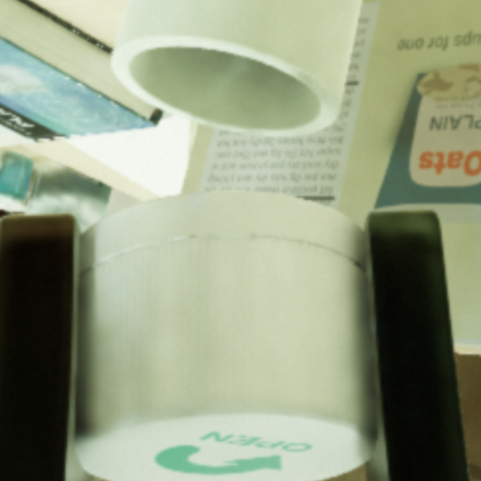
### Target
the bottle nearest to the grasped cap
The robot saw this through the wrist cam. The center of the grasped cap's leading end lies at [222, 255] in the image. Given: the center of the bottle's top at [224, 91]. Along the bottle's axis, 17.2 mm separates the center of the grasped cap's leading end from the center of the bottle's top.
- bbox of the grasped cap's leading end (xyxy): [72, 189, 369, 309]
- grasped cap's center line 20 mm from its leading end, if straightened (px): [177, 451]
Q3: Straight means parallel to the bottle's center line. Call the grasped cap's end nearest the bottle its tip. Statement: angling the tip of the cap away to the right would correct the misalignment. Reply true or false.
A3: true
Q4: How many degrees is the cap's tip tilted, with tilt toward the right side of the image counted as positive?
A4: -13°
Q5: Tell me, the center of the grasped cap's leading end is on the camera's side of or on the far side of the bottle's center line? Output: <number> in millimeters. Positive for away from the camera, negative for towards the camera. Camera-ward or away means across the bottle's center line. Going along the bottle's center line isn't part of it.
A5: 1.8
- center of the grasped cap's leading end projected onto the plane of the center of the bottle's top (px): [256, 105]
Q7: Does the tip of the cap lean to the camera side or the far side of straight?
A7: It leans to the far side, by 11°.
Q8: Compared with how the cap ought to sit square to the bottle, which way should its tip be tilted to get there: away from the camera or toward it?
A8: Toward it
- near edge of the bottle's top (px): [233, 45]
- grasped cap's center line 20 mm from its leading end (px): [226, 449]
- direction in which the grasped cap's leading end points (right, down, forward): [-0.03, -0.85, 0.52]
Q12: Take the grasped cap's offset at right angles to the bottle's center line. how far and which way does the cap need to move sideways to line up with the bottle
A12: 3.8 mm left
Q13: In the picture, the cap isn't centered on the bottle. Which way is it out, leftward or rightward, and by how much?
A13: Rightward, 3.8 mm
